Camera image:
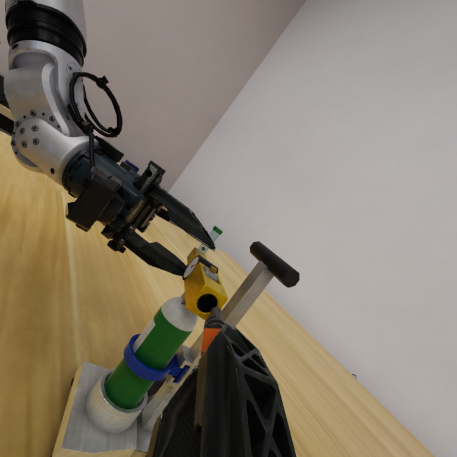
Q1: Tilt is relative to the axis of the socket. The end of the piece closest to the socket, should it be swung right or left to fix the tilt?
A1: It should be swung left.

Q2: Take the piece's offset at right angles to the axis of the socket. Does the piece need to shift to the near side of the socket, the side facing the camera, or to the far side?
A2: near

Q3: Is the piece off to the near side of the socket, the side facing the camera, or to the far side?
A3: far

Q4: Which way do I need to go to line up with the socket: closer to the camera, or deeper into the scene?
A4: Closer to the camera.

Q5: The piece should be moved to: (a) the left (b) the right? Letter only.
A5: a

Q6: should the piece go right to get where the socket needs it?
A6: no

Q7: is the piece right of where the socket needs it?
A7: yes
